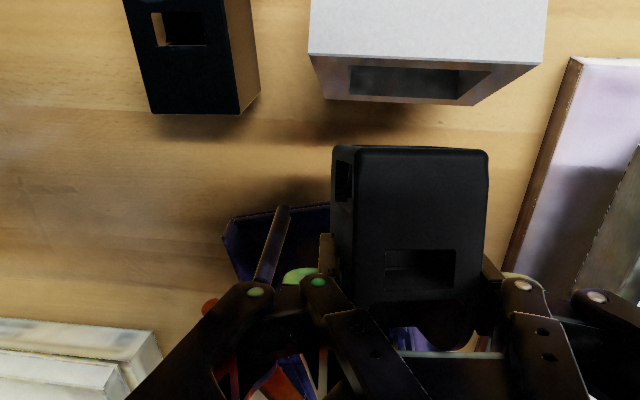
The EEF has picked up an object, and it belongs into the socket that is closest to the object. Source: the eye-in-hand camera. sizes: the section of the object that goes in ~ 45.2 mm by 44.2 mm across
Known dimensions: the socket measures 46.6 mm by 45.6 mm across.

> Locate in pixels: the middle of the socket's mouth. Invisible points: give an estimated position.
(409, 84)

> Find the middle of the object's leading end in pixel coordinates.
(402, 146)

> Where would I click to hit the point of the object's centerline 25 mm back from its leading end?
(398, 213)

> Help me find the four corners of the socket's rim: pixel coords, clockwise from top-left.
(346, 65), (493, 71), (457, 99), (348, 94)

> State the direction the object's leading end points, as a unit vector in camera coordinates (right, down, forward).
[0.02, -0.99, -0.16]

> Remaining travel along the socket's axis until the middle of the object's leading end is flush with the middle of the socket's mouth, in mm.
24.0 mm

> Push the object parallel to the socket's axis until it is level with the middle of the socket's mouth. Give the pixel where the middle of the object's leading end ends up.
(407, 80)

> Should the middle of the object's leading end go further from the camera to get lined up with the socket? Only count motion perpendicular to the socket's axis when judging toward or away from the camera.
yes

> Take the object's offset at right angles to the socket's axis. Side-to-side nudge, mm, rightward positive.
0.8 mm

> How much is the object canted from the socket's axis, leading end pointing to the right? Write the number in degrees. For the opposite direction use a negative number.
-1

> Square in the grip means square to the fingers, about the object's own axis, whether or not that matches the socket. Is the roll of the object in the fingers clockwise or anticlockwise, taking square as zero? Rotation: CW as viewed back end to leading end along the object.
clockwise

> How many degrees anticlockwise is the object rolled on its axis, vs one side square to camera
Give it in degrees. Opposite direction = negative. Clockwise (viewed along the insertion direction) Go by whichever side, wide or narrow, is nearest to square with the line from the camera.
-20

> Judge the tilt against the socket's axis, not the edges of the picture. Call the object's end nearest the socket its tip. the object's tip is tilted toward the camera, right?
yes

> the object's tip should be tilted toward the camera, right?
no

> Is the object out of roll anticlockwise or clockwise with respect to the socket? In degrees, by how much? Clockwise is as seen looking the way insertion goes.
13° clockwise

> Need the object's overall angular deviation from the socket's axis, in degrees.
6
